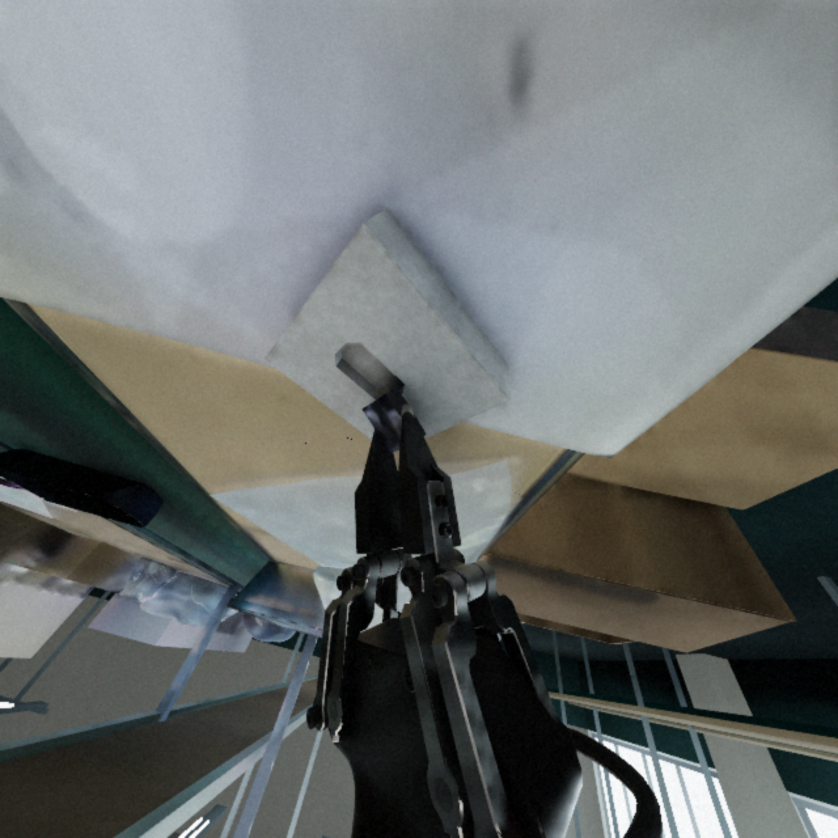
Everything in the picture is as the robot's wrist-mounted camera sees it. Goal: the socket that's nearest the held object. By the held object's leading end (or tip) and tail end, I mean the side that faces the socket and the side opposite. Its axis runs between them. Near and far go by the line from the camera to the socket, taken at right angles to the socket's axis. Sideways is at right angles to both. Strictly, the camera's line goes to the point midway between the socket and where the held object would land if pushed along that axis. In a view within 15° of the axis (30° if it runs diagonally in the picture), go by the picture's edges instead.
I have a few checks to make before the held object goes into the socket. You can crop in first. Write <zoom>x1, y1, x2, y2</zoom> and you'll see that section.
<zoom>290, 250, 530, 490</zoom>
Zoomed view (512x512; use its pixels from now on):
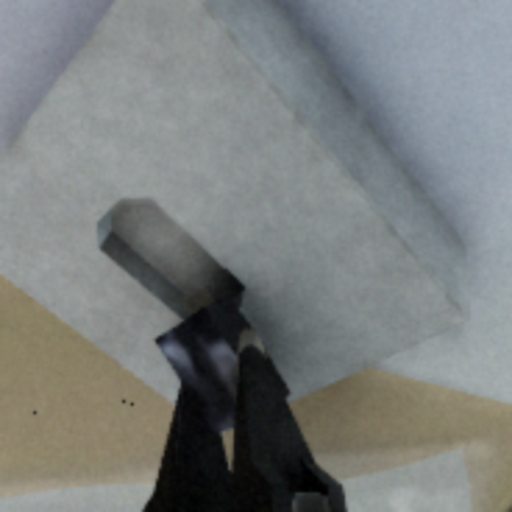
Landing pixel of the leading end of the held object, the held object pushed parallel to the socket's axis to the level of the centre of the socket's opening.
[247, 333]
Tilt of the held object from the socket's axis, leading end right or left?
Right
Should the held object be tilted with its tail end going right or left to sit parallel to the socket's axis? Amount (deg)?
24° right
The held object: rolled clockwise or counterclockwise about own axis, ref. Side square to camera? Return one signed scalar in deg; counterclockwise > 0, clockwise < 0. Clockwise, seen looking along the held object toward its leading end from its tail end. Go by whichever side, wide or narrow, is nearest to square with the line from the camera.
-7
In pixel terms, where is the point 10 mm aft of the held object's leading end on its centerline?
[217, 369]
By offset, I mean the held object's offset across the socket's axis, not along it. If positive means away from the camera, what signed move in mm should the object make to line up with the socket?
-9.8 mm
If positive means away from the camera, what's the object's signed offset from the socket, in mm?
+9.8 mm
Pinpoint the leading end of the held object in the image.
[241, 351]
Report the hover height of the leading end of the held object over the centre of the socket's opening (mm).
6.4
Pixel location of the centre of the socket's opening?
[171, 267]
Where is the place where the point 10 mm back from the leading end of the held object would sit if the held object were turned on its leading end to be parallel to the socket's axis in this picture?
[231, 382]
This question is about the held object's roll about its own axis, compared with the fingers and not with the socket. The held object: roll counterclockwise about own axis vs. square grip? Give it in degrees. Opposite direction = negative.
1
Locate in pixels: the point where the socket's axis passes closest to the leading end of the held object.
[162, 284]
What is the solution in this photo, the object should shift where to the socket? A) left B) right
A
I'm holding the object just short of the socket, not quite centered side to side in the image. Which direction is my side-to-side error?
Rightward.
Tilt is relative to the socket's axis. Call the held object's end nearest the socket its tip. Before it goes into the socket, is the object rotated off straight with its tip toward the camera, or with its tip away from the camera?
It's rotated with its tip away from the camera.
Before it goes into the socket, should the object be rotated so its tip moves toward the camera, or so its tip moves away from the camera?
It should be rotated so its tip moves toward the camera.
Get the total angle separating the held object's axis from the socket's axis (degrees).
25
